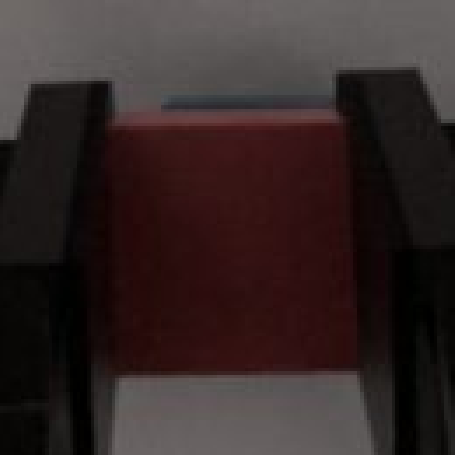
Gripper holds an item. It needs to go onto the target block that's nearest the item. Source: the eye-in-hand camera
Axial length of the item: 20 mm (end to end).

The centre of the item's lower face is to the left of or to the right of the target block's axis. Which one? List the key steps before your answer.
Leading end at (229, 217), target block at (269, 216)
Gap along the axis ≈ 1.8 mm
Pushed straight on, it lands at (229, 215)
Its miss has a component of 39.7 px left
Scale that way ≈ 10.8 px/mm
Offset = 39.7 / 10.8 = 3.7 mm
Answer: left
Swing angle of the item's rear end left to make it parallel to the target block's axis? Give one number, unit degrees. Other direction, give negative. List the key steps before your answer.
Leading end at (229, 217)
20 mm back along its center line: (230, 248)
If it were straight, that would be at (227, 247)
The difference has a component of 3.1 px right
At about 12.41 px/mm, that's 3.1 / 12.41 = 0.2 mm
Its rear end leans asin(0.2 / 20) = 1° that way, so its leading end points left
Answer: +1
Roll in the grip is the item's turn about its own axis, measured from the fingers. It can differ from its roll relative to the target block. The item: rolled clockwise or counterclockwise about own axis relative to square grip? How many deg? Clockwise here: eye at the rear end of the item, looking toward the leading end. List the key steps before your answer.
Across its leading end, its midline runs from (118, 220) to (340, 215)
Square in the fingers, that would run from (118, 222) to (340, 213)
So it's rolled about 1° clockwise
Answer: clockwise, 1 deg
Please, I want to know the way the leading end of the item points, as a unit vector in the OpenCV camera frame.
[0.00, 0.11, 0.99]
